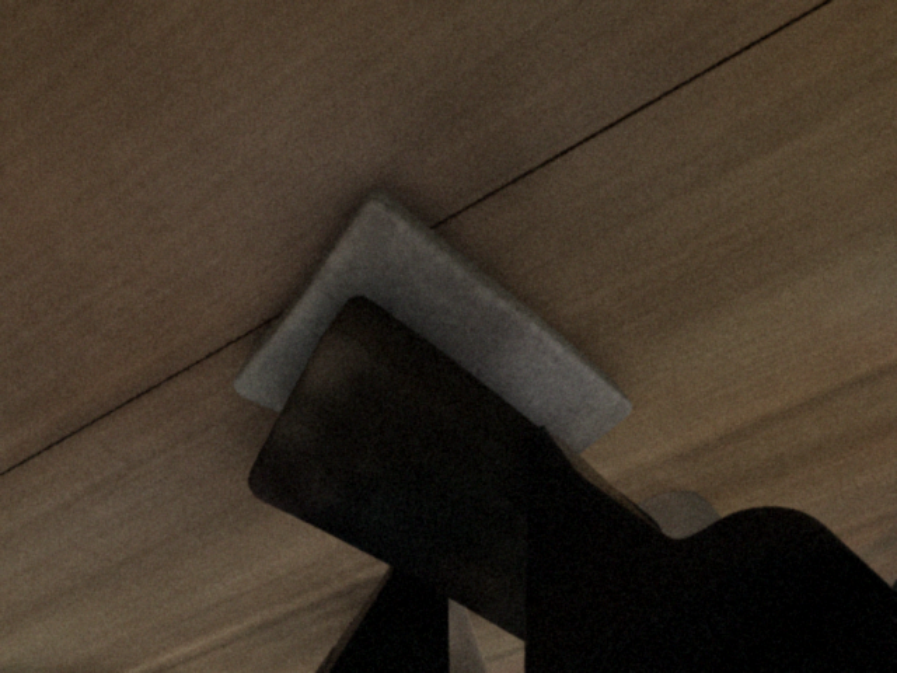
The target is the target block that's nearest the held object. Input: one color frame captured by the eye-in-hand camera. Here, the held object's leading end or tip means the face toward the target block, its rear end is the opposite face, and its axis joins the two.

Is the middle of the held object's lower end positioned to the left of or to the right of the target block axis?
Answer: right
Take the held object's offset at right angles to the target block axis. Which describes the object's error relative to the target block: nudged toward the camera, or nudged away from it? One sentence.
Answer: It's nudged away from the camera.
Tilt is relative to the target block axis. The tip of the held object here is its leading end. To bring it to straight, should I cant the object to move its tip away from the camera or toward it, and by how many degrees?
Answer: Tip toward the camera, 10°
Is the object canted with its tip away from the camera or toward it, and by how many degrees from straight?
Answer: Tip away from the camera, 10°
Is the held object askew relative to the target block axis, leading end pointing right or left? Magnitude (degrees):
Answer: right, 5°
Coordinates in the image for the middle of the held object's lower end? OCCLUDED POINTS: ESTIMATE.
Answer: (484,473)
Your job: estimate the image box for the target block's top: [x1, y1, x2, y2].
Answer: [227, 198, 642, 516]
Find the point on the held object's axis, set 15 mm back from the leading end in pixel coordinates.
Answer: (489,512)
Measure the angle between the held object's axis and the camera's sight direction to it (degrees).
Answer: 44°
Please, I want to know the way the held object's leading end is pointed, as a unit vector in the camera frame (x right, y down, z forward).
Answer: [0.00, -0.41, 0.91]
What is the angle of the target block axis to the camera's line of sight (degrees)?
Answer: 43°
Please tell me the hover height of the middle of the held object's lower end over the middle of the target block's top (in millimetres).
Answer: 13.8 mm
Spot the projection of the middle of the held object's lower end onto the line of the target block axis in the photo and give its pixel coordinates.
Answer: (462,436)
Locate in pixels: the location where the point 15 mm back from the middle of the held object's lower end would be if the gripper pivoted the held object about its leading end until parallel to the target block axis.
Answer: (495,517)
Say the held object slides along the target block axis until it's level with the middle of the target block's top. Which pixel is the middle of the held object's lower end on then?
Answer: (477,440)
